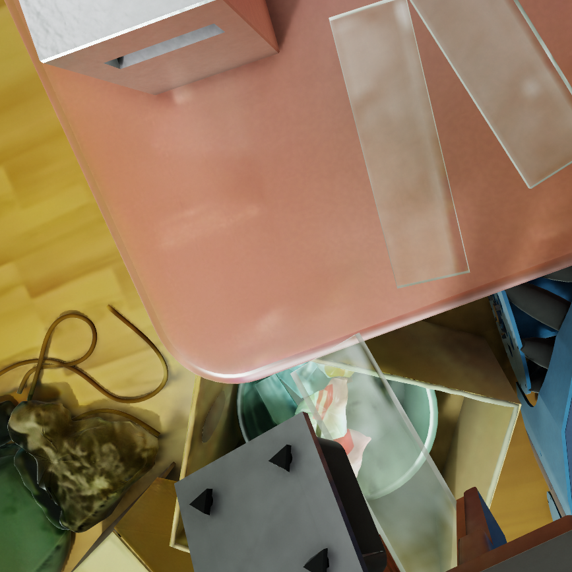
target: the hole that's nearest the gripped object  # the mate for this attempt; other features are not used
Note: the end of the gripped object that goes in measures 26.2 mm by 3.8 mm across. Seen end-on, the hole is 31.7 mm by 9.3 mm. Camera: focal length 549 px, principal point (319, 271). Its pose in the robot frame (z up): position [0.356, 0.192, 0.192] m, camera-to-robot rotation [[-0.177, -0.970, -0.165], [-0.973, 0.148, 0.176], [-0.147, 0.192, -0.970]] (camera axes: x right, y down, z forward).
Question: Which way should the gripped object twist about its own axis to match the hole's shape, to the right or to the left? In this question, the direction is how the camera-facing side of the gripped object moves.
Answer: Right

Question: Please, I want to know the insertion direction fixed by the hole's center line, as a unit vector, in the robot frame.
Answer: [0.99, 0.10, 0.00]

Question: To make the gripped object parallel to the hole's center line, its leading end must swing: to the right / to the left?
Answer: Right

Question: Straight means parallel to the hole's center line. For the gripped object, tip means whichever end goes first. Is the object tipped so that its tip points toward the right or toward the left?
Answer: Its tip points toward the left.

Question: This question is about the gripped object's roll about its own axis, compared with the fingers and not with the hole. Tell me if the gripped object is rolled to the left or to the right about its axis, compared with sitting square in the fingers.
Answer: Left

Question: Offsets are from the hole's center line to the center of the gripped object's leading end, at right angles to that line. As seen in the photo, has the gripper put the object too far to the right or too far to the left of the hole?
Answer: It has put it too far to the right.

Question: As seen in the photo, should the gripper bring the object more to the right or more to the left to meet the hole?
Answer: It should bring it more to the left.

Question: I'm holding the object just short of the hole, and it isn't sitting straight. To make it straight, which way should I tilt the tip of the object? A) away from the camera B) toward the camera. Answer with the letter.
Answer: B

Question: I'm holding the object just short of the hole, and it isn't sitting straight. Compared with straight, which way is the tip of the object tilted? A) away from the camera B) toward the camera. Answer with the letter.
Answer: A

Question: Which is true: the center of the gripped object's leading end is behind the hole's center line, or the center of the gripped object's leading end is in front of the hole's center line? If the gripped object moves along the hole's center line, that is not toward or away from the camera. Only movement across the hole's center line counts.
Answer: Behind

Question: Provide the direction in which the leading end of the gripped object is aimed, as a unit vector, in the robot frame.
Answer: [0.89, 0.39, -0.25]

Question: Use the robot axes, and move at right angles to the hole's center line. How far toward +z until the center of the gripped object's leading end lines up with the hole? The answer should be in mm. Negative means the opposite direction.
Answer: 13.9
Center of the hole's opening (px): (164, 47)
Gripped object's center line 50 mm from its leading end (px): (408, 501)
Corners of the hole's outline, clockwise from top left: (103, 63), (214, 23), (225, 32), (120, 69)
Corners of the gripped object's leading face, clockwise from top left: (290, 373), (354, 334), (359, 332), (295, 370)
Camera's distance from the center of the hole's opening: 16.3 cm
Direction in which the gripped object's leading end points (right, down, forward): [-0.50, -0.85, 0.16]
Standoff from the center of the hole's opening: 96.0 mm
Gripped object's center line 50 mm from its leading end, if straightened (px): (366, 496)
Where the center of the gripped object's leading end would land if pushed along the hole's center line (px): (231, 40)
